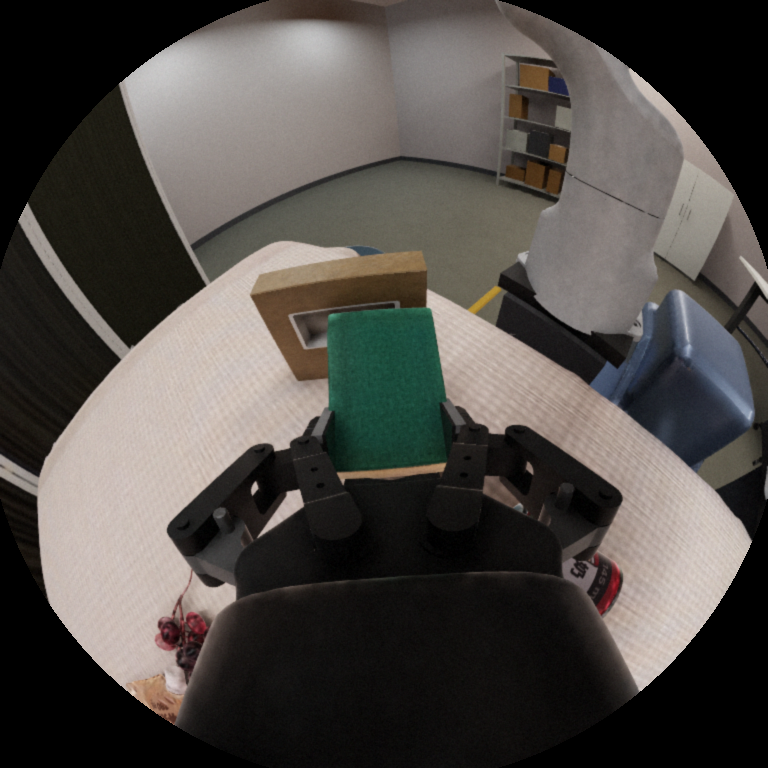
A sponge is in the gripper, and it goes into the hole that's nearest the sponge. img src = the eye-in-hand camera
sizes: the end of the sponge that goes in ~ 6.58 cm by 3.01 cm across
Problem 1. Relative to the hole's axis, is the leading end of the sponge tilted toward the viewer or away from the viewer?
Toward
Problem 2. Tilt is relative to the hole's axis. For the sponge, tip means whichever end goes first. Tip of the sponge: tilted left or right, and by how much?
Left by 2°
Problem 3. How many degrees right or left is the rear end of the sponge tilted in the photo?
2° right.
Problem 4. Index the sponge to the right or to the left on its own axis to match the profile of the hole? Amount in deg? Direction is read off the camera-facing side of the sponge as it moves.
Left, 3°
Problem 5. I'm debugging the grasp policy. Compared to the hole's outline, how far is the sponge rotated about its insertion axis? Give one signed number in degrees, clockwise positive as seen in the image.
3°
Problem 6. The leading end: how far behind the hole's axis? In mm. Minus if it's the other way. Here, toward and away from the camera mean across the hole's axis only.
-7.6
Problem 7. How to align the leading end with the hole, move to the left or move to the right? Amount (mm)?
Left, 22.9 mm
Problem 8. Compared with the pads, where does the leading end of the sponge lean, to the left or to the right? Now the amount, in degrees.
0°
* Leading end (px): (380, 322)
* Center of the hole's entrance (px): (346, 326)
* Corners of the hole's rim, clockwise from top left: (292, 315), (395, 302), (398, 338), (306, 348)
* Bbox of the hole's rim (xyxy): [292, 302, 398, 348]
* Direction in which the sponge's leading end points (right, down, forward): [-0.07, -0.91, 0.41]
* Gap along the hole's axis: 3.5 mm
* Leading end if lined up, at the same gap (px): (346, 330)
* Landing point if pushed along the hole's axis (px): (380, 319)
